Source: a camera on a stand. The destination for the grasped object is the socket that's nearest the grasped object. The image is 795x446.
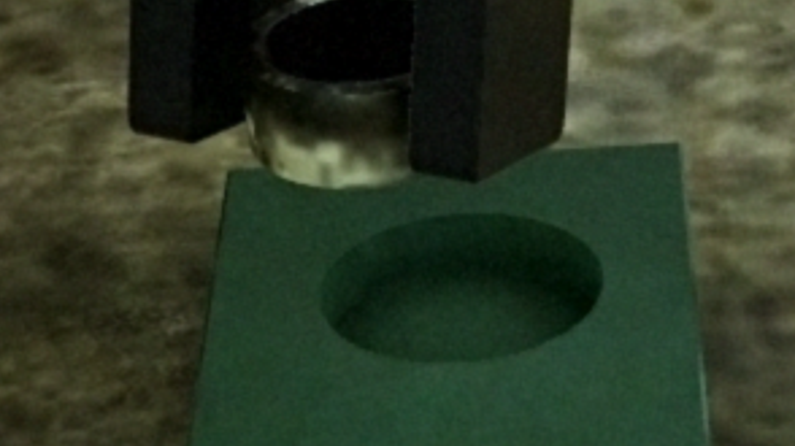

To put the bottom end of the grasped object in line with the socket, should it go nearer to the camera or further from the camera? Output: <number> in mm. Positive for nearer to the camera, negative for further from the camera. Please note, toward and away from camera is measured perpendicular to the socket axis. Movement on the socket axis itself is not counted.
-2
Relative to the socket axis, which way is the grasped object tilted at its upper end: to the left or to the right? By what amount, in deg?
Right, 1°
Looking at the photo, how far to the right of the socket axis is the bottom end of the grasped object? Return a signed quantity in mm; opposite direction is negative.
-8
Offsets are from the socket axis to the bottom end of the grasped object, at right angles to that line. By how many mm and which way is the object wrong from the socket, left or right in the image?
8 mm left
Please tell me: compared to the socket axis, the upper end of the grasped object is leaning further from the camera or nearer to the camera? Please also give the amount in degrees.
Further, 1°
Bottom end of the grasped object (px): (367, 133)
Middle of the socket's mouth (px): (461, 285)
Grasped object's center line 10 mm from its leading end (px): (359, 45)
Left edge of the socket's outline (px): (318, 299)
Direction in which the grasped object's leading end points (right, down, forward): [0.06, 0.87, 0.49]
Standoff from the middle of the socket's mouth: 20 mm
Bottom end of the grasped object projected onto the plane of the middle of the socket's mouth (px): (384, 301)
